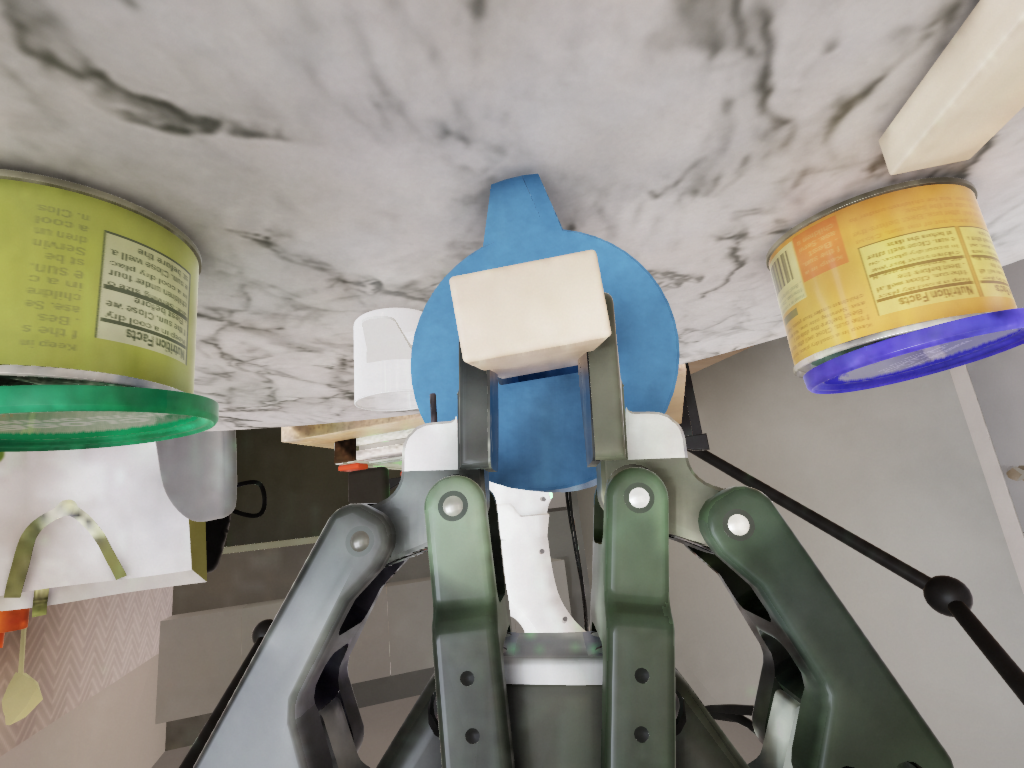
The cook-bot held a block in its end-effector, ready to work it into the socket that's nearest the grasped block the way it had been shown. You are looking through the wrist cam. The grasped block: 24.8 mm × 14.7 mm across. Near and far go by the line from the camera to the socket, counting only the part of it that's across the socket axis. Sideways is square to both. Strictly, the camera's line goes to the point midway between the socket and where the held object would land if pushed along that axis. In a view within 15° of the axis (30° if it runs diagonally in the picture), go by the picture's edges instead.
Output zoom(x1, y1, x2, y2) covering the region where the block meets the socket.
zoom(390, 140, 720, 470)
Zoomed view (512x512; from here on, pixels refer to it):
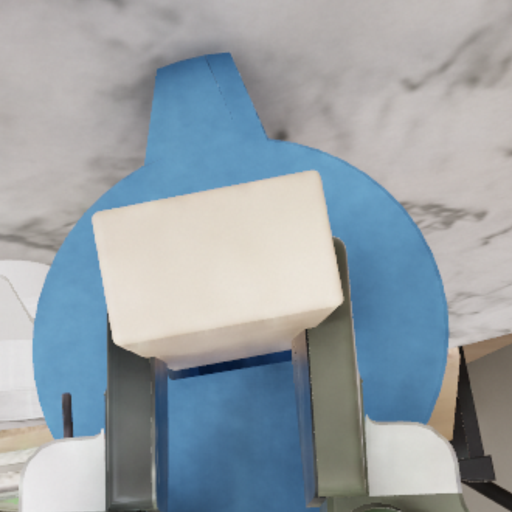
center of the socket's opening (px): (229, 329)
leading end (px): (226, 324)
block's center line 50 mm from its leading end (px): (221, 290)
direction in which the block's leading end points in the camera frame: [0.06, 0.03, 1.00]
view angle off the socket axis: 18 degrees
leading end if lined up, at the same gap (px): (226, 323)
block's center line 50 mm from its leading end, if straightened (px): (170, 224)
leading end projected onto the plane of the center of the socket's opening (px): (228, 329)
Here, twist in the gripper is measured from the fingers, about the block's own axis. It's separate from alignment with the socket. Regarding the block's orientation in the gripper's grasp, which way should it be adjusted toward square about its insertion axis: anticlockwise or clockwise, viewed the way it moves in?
Clockwise
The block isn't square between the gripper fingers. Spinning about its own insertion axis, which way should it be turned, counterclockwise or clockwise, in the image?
clockwise
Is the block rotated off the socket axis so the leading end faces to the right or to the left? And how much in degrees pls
left, 2 degrees
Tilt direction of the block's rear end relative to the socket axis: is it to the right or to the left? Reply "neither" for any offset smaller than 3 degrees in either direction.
neither
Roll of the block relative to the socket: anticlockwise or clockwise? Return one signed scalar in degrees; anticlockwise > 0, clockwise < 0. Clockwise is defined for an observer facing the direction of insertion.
2
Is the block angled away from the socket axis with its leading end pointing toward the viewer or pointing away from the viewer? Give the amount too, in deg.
away, 14 degrees
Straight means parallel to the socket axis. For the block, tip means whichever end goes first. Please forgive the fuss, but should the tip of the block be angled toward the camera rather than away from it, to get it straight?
Yes
